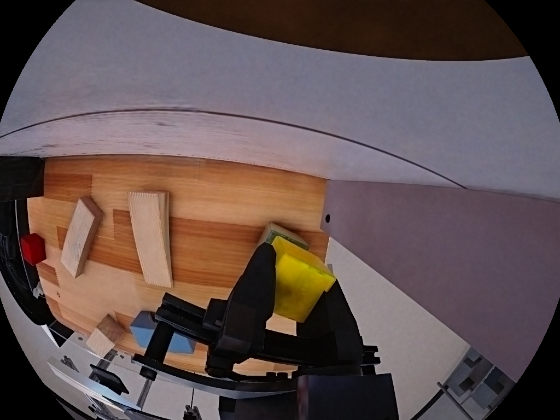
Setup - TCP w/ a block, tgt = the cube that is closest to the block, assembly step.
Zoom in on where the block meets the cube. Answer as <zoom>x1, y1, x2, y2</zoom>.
<zoom>220, 190, 350, 320</zoom>
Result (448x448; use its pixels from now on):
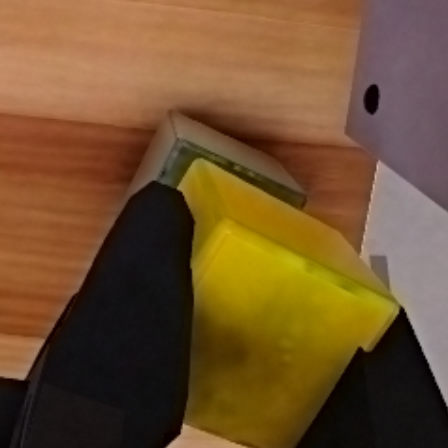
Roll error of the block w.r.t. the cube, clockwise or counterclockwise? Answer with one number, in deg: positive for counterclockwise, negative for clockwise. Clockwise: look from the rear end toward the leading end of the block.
-4
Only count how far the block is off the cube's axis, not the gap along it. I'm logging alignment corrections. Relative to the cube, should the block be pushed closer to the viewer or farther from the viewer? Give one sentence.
It should be pushed farther from the viewer.
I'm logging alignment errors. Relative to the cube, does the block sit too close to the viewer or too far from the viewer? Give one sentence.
It sits too close to the viewer.
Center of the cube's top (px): (213, 232)
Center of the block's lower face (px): (225, 266)
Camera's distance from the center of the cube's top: 14.0 cm
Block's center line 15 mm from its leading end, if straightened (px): (241, 308)
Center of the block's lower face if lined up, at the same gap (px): (234, 285)
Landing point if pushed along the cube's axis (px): (206, 215)
